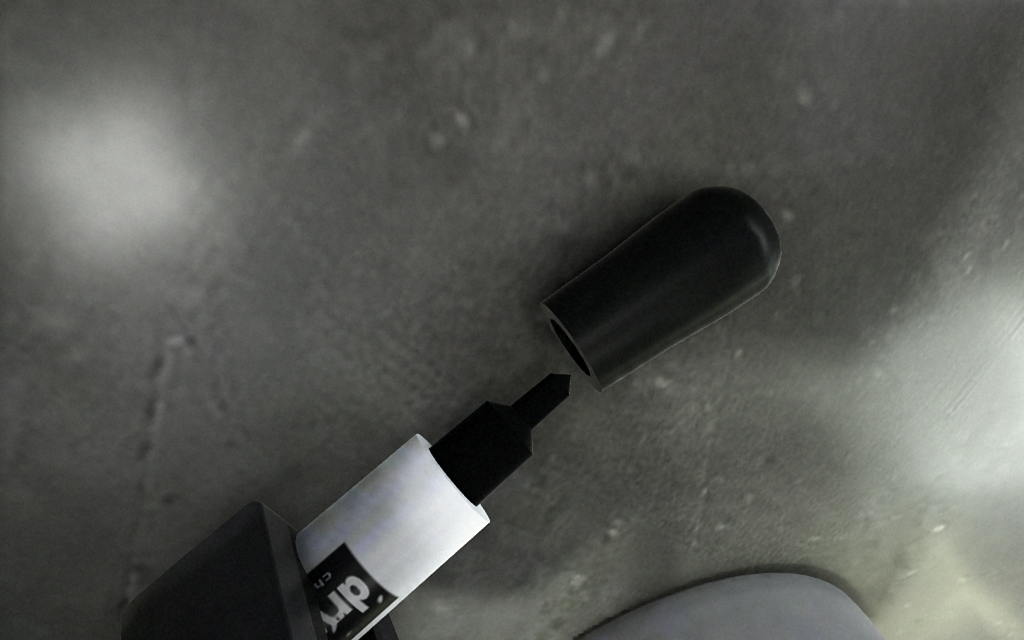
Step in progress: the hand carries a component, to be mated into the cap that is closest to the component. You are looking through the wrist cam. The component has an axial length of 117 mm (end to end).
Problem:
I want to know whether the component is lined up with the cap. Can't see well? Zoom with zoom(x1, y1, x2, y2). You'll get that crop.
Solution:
zoom(320, 250, 630, 560)
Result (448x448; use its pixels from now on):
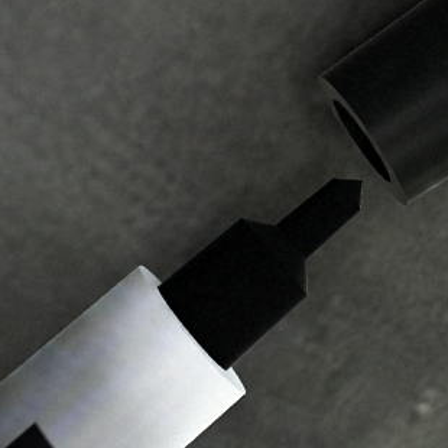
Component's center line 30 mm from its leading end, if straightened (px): [95, 362]
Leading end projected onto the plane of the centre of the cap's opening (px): [391, 160]
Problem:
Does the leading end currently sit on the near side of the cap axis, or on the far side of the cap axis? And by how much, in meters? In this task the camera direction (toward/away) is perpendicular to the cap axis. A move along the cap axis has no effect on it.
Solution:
Near side, 0.0100 m
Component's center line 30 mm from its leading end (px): [116, 394]
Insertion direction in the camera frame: [0.83, -0.55, 0.08]
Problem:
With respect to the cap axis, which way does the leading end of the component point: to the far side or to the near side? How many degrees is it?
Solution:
Far side, 2°
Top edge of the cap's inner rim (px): [332, 99]
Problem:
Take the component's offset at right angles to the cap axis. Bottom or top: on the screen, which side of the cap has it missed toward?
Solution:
bottom
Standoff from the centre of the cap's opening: 0.0034 m
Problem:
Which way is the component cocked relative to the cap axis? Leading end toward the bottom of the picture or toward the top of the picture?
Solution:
Up
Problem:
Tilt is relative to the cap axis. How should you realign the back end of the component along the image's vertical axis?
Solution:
Tilt it up
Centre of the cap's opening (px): [361, 140]
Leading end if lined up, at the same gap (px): [335, 158]
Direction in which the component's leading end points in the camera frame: [0.76, -0.64, 0.12]
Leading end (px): [362, 180]
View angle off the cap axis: 83°
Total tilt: 7°
